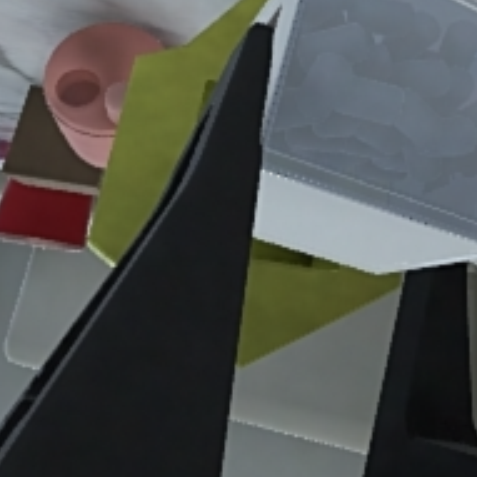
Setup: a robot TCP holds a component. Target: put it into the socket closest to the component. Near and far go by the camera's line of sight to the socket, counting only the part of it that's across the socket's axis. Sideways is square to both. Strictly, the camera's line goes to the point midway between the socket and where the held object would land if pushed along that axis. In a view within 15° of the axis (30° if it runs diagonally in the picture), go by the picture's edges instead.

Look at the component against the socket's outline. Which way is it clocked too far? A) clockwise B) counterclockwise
A

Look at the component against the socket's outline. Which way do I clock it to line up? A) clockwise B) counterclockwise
B

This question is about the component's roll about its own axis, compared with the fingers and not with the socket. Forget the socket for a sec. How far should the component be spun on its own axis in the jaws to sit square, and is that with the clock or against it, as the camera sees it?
4 degrees against the clock

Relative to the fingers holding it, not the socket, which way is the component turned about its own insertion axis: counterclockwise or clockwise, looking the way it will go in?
Clockwise

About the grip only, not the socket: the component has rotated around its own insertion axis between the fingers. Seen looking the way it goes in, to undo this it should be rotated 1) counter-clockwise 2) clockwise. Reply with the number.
1

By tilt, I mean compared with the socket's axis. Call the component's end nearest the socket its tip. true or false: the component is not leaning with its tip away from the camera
true

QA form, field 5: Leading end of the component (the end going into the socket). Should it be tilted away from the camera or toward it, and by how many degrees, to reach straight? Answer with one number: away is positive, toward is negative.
5°
